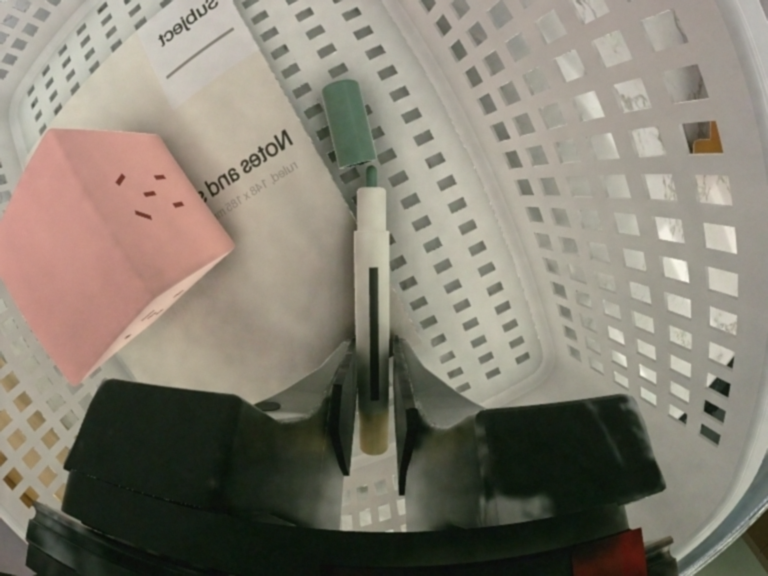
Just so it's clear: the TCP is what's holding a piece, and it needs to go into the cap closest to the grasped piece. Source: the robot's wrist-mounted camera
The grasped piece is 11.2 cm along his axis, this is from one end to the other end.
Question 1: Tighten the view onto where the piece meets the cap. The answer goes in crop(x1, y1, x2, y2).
crop(320, 120, 430, 230)
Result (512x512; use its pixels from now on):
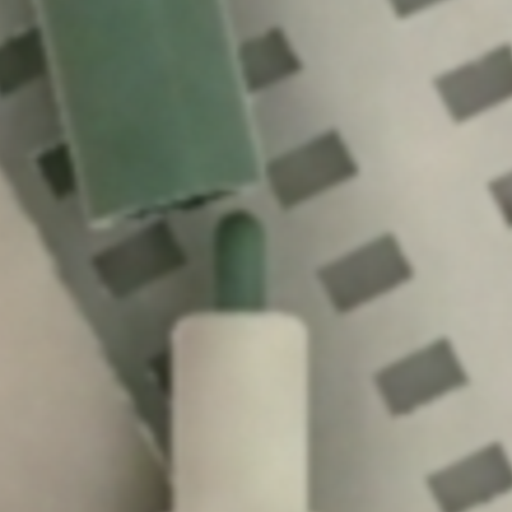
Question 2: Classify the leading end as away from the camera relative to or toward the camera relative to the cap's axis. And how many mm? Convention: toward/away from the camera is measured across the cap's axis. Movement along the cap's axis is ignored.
Hard to tell from this view: probably between 4.0 mm toward and 15.0 mm away. A closer look or another angle would help.
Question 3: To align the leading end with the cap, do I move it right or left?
Left
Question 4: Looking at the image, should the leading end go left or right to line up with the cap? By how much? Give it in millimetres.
Left, 4.4 mm
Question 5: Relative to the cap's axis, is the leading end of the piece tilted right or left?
Right
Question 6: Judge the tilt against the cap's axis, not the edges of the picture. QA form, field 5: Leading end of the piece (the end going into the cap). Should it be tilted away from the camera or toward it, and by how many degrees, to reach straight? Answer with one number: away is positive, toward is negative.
-5°
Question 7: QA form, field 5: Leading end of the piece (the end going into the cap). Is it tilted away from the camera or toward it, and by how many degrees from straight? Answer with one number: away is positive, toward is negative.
5°
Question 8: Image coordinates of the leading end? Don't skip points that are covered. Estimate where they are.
(239, 211)
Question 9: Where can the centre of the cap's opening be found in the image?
(178, 205)
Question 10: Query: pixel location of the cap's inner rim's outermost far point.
(180, 209)
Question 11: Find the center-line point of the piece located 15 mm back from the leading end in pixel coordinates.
(240, 409)
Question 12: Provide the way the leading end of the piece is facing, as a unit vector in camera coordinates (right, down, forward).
[0.00, -0.98, -0.19]
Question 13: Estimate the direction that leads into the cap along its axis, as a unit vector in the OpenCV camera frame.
[-0.22, -0.94, -0.27]
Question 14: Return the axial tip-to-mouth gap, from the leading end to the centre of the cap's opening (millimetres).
1.6 mm
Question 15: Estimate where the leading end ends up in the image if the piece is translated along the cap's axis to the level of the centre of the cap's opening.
(234, 190)
